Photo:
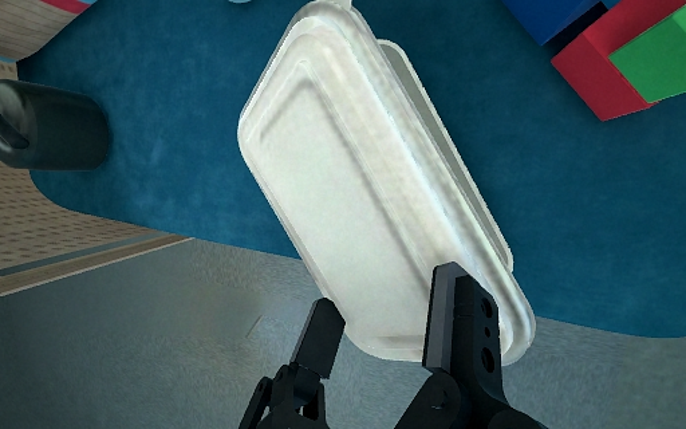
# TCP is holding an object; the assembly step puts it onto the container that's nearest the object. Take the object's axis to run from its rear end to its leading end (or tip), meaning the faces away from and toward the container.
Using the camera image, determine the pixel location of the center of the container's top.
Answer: (378, 193)
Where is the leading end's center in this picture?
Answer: (355, 213)
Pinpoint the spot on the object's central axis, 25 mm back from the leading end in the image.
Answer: (327, 230)
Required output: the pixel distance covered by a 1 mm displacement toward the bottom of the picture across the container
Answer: 1.5
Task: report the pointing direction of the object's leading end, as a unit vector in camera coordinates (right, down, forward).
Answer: [0.62, -0.36, 0.70]
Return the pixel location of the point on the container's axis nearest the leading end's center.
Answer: (369, 197)
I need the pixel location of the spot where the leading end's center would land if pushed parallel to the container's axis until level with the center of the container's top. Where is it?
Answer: (366, 206)
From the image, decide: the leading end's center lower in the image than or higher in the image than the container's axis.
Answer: lower
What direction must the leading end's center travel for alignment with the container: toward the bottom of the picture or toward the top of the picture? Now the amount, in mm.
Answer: up, 9.3 mm
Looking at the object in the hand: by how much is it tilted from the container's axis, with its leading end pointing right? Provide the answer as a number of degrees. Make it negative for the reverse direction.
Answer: 22
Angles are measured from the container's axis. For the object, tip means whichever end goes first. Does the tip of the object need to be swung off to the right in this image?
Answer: No.
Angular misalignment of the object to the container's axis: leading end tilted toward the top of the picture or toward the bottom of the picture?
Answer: up
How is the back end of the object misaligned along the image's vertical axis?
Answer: Tilted down
